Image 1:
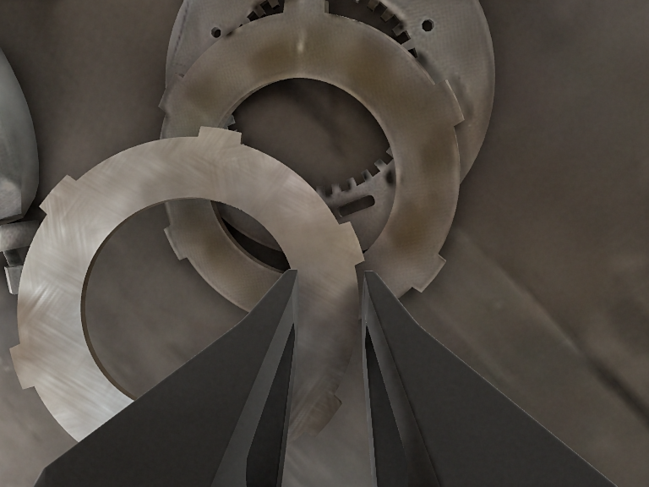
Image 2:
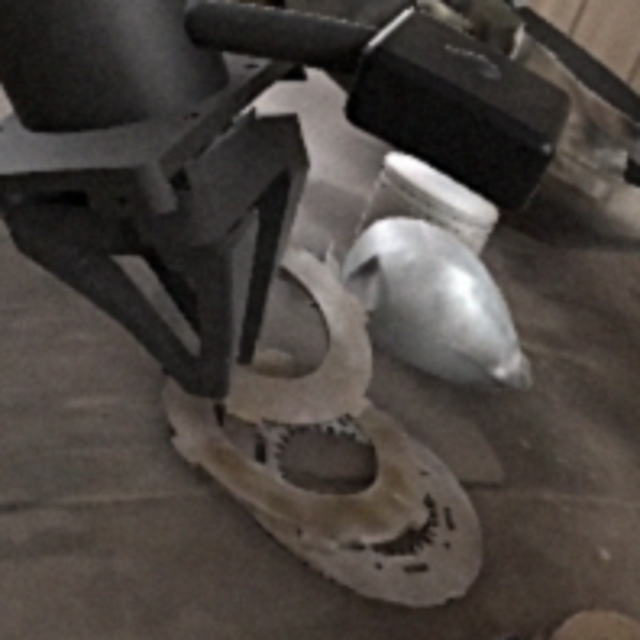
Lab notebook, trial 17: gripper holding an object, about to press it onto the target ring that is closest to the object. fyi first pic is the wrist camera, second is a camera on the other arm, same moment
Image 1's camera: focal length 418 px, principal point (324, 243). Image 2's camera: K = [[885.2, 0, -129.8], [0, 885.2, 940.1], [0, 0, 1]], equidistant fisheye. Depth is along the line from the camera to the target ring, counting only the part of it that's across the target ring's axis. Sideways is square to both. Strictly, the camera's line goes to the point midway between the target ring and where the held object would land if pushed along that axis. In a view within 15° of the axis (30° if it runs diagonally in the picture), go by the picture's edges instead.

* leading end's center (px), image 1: (191, 303)
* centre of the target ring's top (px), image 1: (295, 181)
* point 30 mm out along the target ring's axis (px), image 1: (257, 186)
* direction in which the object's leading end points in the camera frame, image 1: [-0.01, 0.06, 1.00]
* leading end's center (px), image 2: (250, 310)
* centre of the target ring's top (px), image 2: (299, 432)
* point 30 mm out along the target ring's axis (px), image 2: (329, 367)
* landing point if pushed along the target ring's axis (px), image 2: (234, 356)
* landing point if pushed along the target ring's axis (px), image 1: (225, 283)

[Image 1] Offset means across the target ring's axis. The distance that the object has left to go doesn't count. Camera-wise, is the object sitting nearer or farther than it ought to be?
farther

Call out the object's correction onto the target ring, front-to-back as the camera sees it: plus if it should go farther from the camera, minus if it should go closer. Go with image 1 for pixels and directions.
-37 mm

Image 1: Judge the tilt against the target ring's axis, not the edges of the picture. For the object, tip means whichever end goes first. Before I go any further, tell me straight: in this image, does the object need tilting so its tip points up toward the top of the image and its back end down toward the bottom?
Yes

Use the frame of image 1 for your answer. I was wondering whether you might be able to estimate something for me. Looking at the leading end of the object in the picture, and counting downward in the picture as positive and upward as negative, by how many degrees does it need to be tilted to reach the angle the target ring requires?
-8°

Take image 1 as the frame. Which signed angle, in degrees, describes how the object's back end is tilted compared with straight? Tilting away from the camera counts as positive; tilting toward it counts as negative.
-18°

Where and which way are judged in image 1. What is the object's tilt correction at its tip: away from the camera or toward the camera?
The tip needs 18° toward the camera.
